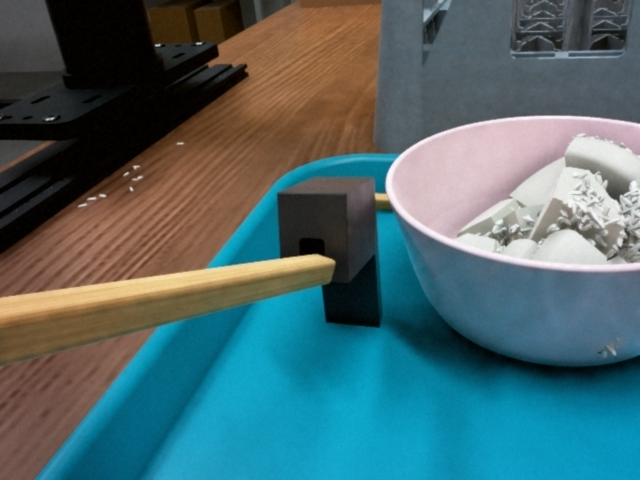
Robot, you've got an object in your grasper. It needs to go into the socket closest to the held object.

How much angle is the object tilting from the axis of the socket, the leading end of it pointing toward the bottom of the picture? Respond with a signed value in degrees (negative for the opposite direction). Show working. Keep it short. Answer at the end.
Leading end at x=323, y=268
50 mm back along its center line: x=236, y=286
If it were straight, that would be at x=251, y=333
The difference has a component of 44.2 px toward the top of the picture
At about 4.65 px/mm, that's 44.2 / 4.65 = 9.5 mm
Its tail end leans asin(9.5 / 50) = 11° that way, so its leading end points toward the bottom of the picture
=> +11
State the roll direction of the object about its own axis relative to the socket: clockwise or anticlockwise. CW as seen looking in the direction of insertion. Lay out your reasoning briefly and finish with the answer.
Across its leading end, its midline runs from x=319, y=280 to x=326, y=256
Matched to the socket, that would run from x=322, y=281 to x=323, y=256
So it's rolled about 15° clockwise
=> Clockwise
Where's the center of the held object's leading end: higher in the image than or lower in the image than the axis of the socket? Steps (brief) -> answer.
Leading end at x=323, y=268, socket at x=312, y=251
Gap along the axis ≈ 5.0 mm
Pushed straight in, it lands at x=328, y=264
Its miss has a component of 11.4 px toward the bottom of the picture
Scale that way ≈ 3.34 px/mm
Offset = 11.4 / 3.34 = 3.4 mm
=> Lower
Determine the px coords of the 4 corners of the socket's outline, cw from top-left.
x=298, y=237, x=324, y=238, x=325, y=264, x=300, y=263
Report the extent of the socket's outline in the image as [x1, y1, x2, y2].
[298, 237, 325, 264]
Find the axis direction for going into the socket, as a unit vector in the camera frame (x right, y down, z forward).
[0.30, -0.22, 0.93]
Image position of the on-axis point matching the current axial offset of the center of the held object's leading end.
x=306, y=255
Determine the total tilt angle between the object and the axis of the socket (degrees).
12°
